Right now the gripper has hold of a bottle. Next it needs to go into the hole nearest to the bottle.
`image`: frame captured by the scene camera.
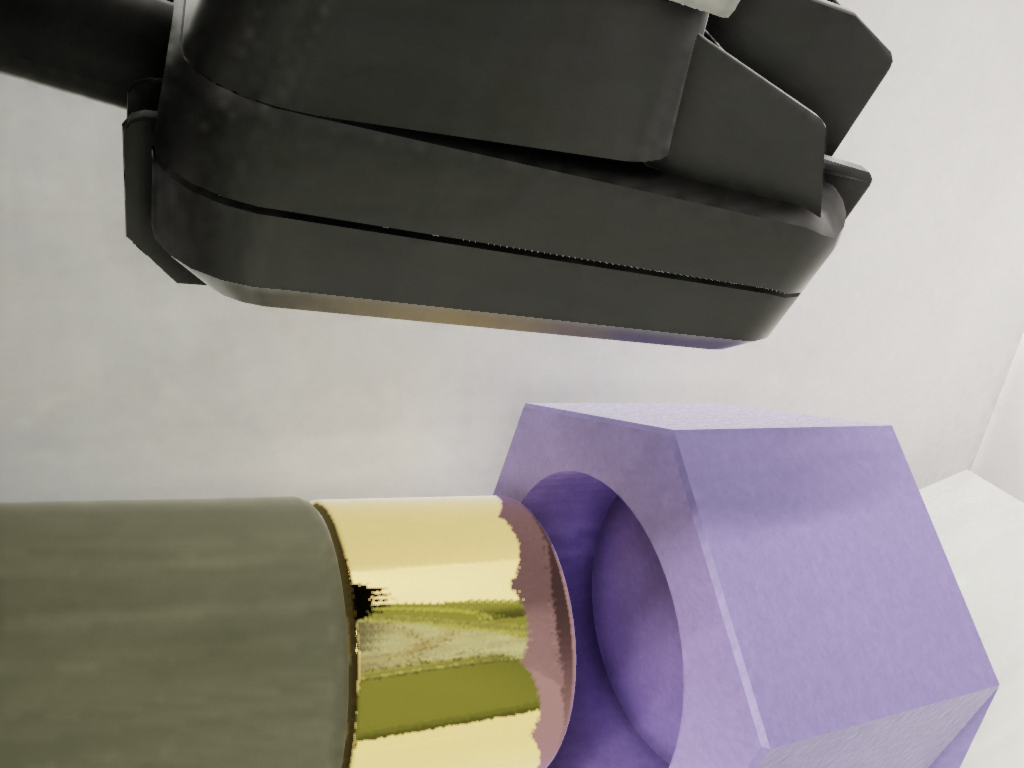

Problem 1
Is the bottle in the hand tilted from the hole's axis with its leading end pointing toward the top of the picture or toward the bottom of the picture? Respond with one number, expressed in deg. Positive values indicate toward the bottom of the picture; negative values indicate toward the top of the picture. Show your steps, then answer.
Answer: Leading end at (508, 631)
50 mm back along its center line: (183, 666)
If it were straight, that would be at (184, 680)
The difference has a component of 14.6 px toward the top of the picture
At about 7.7 px/mm, that's 14.6 / 7.7 = 1.9 mm
Its tail end leans asin(1.9 / 50) = 2° that way, so its leading end points toward the bottom of the picture
So: 2
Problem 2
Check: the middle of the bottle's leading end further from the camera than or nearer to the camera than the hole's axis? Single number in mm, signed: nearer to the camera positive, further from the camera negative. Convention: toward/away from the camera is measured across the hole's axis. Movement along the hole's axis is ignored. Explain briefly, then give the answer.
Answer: Leading end at (508, 631), hole at (575, 634)
Gap along the axis ≈ 4.1 mm
Pushed straight in, it lands at (530, 628)
Its miss has a component of 44.0 px further from the camera
Scale that way ≈ 3.18 px/mm
Offset = 44.0 / 3.18 = 13.8 mm
So: -13.8
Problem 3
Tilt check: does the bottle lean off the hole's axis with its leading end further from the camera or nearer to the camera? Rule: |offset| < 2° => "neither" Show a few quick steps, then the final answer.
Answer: Leading end at (508, 631)
50 mm back along its center line: (183, 666)
If it were straight, that would be at (184, 680)
The difference has a component of 1.0 px further from the camera
At about 1.02 px/mm, that's 1.0 / 1.02 = 1.0 mm
Its tail end leans asin(1.0 / 50) = 1° that way, so its leading end points nearer to the camera
So: neither
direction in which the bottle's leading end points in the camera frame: [0.89, 0.04, 0.46]
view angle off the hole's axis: 58°
